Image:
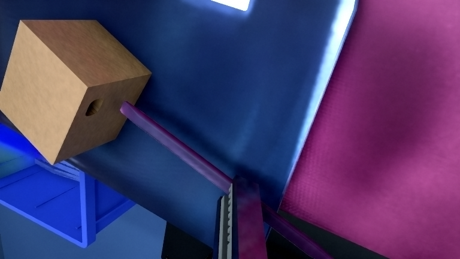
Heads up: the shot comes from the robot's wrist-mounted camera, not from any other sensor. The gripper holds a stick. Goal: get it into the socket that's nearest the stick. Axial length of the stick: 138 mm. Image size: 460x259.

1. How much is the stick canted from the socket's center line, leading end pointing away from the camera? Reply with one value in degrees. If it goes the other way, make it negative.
-1.1

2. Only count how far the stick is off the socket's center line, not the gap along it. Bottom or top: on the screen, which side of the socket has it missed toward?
top

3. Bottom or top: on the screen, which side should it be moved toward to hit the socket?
bottom

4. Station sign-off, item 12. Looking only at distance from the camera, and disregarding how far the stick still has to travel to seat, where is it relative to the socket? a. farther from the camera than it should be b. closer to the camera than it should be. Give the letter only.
b

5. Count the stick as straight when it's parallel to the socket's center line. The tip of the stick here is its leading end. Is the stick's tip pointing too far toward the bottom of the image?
Yes

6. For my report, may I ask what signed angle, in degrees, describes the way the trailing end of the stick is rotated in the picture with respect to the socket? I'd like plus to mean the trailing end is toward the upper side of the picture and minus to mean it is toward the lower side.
+7.2°
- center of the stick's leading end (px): [122, 105]
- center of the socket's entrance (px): [94, 107]
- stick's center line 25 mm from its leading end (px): [160, 134]
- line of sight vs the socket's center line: 63.5°
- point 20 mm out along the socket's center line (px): [120, 133]
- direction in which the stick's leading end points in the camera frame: [-0.80, -0.59, 0.10]
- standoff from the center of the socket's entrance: 12 mm
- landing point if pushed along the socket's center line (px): [106, 90]
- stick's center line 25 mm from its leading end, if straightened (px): [156, 138]
